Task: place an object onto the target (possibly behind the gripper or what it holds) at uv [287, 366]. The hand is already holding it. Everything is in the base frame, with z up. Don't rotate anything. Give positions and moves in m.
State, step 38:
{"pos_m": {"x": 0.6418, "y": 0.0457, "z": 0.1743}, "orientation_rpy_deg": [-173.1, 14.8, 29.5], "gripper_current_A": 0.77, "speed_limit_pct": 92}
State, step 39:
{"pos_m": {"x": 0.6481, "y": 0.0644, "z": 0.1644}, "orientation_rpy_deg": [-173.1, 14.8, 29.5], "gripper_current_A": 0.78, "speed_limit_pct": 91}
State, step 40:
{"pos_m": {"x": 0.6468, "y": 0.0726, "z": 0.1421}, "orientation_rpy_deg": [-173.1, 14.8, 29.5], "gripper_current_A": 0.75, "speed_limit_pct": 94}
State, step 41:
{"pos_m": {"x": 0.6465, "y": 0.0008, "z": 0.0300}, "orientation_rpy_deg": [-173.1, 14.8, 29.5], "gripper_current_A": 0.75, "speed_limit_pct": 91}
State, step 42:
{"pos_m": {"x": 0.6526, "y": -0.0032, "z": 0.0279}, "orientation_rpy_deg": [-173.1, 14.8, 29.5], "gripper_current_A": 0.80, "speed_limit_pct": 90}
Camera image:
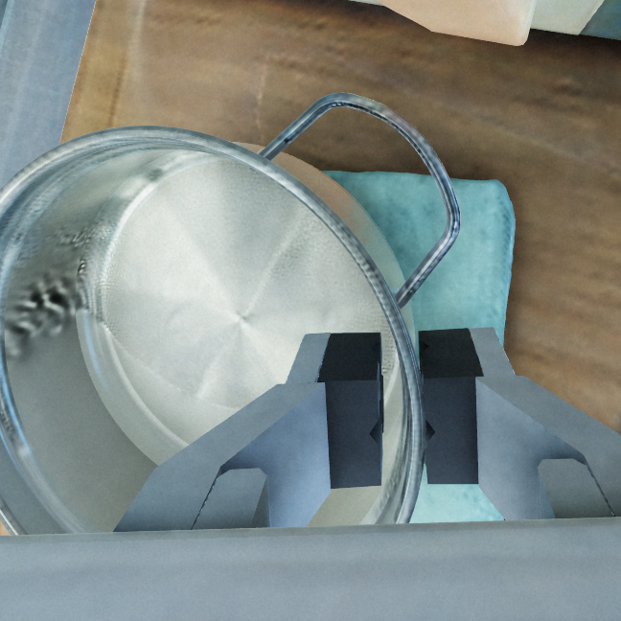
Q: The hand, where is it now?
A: {"x": 0.6526, "y": -0.0032, "z": 0.0279}

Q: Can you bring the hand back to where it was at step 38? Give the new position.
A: {"x": 0.6418, "y": 0.0457, "z": 0.1743}

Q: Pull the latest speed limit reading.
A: 90%

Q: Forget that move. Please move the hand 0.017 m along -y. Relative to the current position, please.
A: {"x": 0.0000, "y": -0.0170, "z": 0.0000}

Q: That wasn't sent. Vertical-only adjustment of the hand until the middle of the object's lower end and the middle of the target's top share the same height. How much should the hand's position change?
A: {"x": 0.0000, "y": 0.0000, "z": -0.0084}
